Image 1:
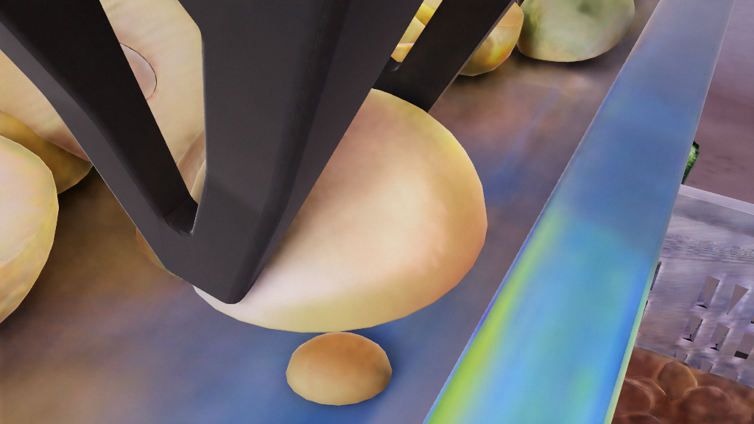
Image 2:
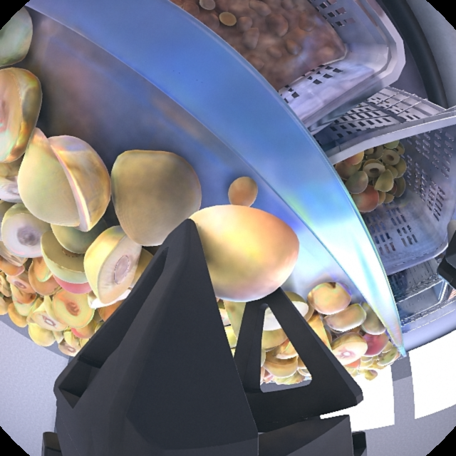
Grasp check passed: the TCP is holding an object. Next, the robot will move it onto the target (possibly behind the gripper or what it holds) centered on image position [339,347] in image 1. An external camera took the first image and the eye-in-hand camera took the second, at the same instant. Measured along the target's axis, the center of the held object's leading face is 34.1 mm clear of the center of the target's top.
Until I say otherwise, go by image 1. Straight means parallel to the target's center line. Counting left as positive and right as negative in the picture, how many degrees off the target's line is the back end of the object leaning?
6°
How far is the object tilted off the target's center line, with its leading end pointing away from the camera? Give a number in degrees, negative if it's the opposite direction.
-3
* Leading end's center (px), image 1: (335, 226)
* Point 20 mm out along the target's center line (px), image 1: (337, 281)
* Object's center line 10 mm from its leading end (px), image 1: (328, 181)
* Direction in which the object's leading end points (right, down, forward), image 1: [0.10, 0.81, 0.57]
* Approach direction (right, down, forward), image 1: [-0.02, 0.79, 0.62]
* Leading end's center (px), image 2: (239, 246)
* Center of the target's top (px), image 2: (242, 200)
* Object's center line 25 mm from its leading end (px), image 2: (230, 295)
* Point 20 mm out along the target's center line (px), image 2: (241, 225)
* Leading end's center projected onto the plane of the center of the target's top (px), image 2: (242, 200)
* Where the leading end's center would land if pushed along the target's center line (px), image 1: (338, 346)
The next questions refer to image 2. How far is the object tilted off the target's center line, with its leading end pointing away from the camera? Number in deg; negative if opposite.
-6
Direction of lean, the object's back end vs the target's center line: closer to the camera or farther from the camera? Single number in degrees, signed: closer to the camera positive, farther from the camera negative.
-6
